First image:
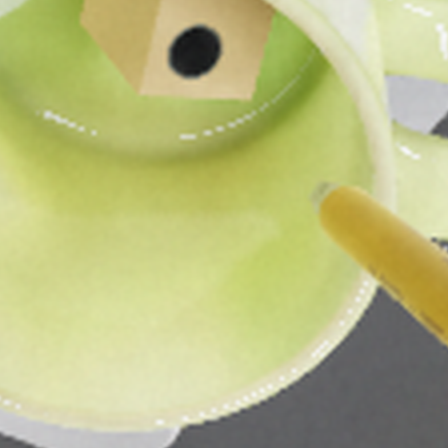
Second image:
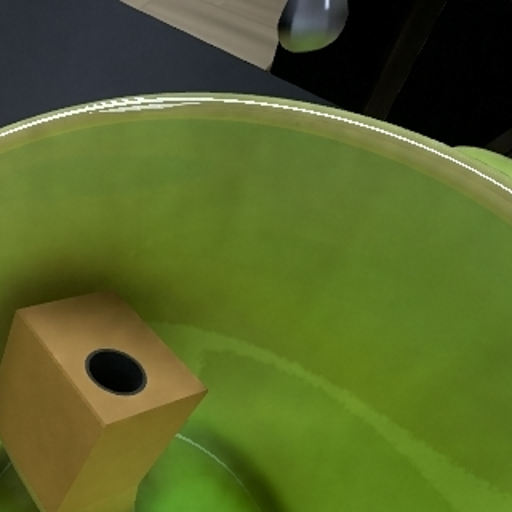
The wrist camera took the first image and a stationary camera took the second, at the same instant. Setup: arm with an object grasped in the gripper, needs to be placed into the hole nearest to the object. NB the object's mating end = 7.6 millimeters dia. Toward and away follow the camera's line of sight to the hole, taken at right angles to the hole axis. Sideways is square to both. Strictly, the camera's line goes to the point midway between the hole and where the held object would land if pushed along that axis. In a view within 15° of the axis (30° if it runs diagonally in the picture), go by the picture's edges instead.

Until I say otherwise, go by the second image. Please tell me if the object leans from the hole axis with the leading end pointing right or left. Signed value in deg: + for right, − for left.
+23
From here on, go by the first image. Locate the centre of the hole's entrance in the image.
(195, 52)
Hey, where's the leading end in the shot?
(324, 195)
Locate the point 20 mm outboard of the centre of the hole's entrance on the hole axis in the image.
(247, 110)
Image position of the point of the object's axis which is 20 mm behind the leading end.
(365, 229)
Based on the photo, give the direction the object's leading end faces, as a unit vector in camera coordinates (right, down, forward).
[-0.23, -0.24, 0.94]
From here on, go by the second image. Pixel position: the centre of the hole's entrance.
(115, 371)
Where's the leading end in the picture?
(307, 47)
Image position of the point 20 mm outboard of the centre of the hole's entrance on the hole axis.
(173, 262)
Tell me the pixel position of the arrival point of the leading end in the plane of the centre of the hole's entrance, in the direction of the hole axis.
(126, 374)
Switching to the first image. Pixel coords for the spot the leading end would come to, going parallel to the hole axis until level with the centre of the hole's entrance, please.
(201, 58)
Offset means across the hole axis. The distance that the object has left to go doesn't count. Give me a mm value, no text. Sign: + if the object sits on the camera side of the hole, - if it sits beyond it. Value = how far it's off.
-1.7
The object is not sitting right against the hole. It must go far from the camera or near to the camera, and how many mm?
Near to the camera, by 1.7 mm.
